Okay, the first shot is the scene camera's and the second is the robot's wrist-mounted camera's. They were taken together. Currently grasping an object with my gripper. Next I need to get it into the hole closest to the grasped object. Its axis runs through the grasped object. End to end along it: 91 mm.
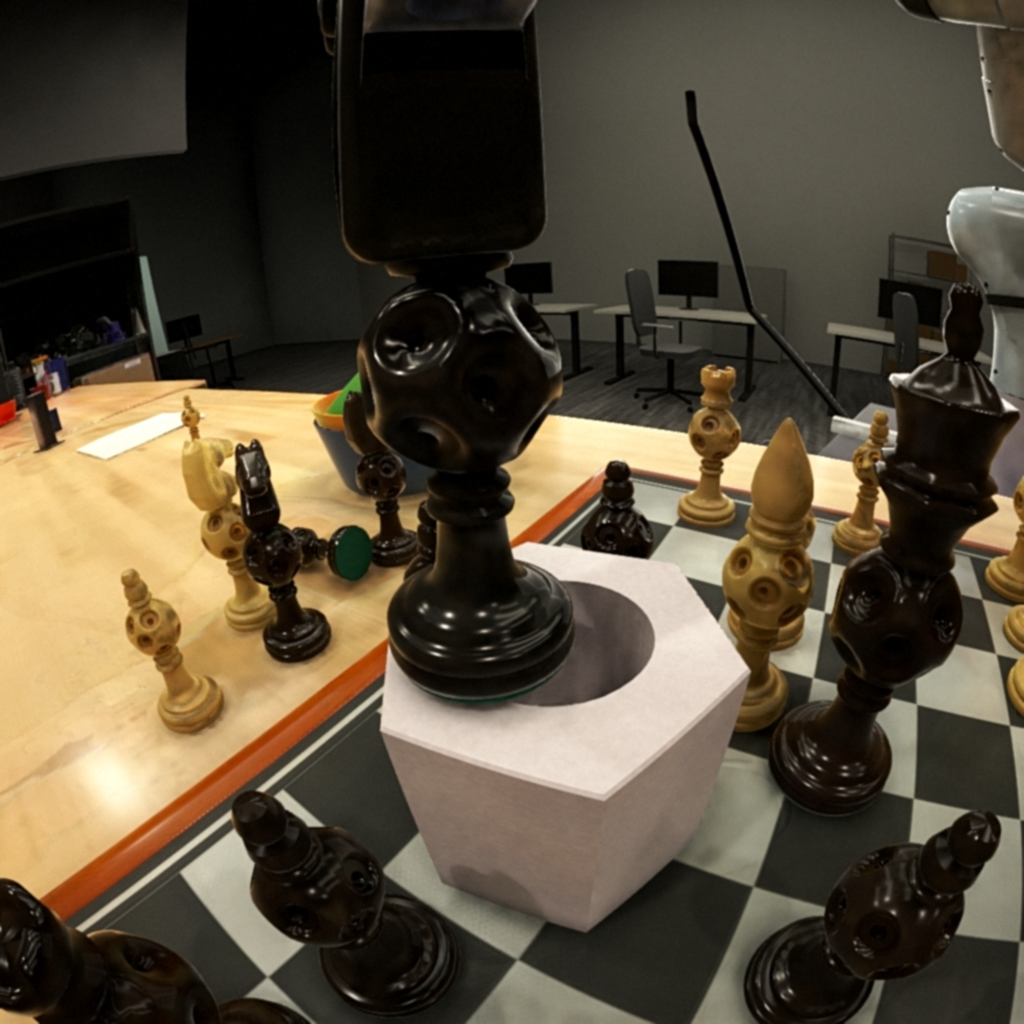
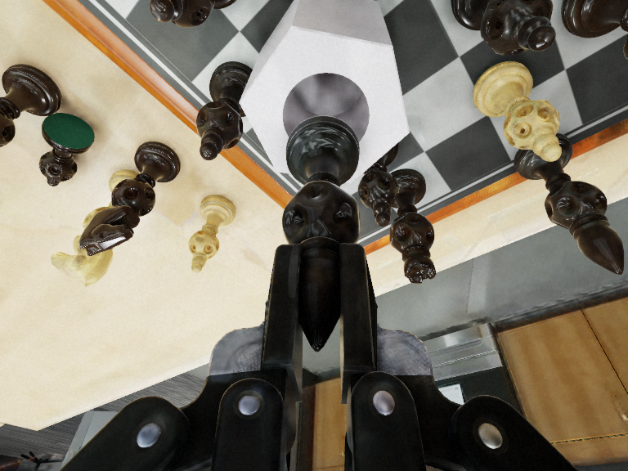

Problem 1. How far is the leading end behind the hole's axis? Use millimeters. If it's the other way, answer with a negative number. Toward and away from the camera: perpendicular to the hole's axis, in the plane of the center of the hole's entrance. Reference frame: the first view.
-2.4
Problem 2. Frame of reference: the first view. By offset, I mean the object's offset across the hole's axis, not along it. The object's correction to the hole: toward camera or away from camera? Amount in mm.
Away from camera, 2.4 mm.
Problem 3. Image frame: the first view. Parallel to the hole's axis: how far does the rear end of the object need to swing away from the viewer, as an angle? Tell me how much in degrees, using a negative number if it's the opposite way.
1
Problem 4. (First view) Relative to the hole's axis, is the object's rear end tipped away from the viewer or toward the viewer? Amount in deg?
1 degree toward
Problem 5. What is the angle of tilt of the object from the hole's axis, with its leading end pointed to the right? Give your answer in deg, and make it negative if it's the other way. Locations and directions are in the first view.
-1
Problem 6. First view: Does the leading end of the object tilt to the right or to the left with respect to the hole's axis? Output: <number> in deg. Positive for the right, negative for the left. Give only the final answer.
-1
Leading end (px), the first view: (483, 638)
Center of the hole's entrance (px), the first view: (555, 635)
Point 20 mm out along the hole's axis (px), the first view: (552, 538)
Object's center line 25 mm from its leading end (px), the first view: (470, 509)
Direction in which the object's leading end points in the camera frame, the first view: [0.05, 0.89, 0.45]
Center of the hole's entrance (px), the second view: (326, 118)
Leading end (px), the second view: (323, 149)
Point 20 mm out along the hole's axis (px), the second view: (325, 145)
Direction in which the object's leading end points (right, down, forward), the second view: [0.03, -0.71, 0.70]
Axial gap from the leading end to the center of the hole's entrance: 2.5 mm
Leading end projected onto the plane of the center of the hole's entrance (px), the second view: (323, 146)
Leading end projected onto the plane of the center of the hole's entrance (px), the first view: (485, 648)
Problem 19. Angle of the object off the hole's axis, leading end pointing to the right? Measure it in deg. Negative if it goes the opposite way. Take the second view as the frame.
-1
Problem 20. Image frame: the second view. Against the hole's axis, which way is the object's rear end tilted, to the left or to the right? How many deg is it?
1 degree right
